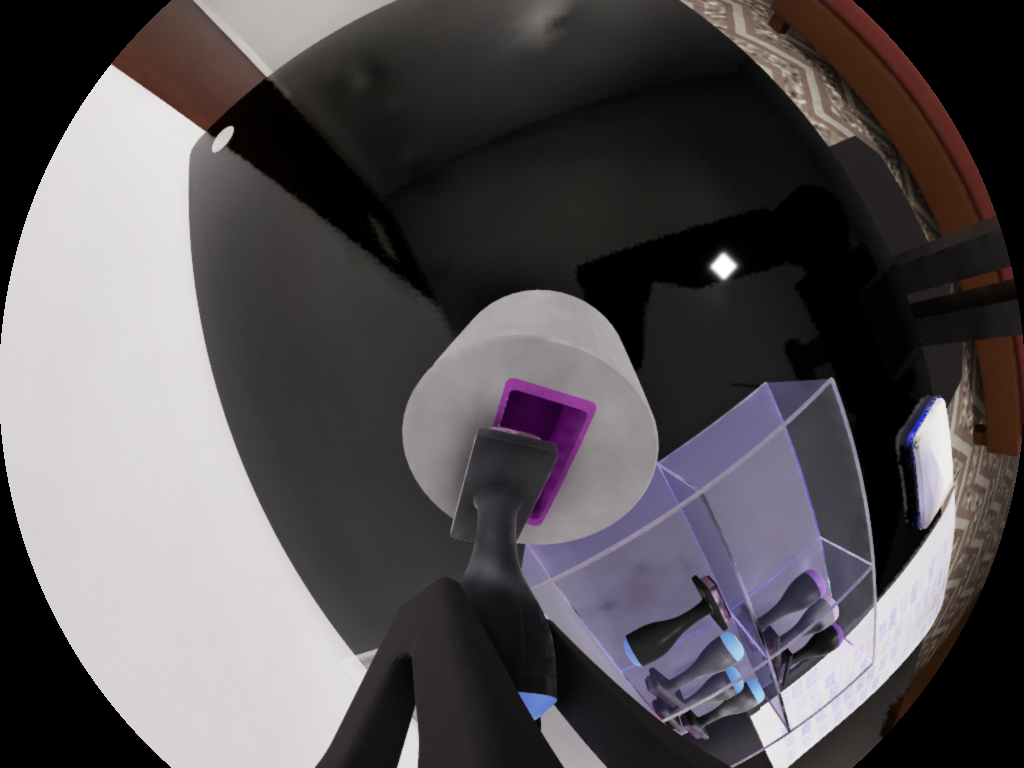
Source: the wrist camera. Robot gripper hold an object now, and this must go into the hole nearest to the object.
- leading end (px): [499, 478]
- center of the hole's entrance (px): [526, 463]
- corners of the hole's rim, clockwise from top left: [510, 388], [589, 412], [538, 520], [475, 502]
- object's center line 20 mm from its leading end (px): [495, 539]
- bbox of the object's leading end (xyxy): [464, 422, 541, 520]
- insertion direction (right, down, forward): [0.14, -0.43, 0.89]
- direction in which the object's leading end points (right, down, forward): [0.01, -0.49, 0.87]
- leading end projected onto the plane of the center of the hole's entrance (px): [500, 472]
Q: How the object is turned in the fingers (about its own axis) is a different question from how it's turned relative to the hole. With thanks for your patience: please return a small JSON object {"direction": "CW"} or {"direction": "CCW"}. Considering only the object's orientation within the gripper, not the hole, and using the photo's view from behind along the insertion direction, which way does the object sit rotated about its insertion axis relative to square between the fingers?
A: {"direction": "CCW"}
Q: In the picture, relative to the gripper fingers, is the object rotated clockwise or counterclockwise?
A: It's rotated counterclockwise.
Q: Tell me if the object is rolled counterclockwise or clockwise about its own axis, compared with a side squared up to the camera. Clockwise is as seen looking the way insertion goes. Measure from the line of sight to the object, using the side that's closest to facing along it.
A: clockwise
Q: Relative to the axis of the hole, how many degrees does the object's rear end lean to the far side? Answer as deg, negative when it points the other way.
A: +2
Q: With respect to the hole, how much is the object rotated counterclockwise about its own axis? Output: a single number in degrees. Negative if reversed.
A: 0
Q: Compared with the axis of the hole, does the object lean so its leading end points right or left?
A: left
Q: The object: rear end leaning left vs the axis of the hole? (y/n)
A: no
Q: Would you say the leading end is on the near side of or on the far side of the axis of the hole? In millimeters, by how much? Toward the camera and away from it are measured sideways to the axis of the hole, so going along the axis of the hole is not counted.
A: 5 mm to the far side
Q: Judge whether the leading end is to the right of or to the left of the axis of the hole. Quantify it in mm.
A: 6 mm left
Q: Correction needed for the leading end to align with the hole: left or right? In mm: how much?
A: 6 mm right
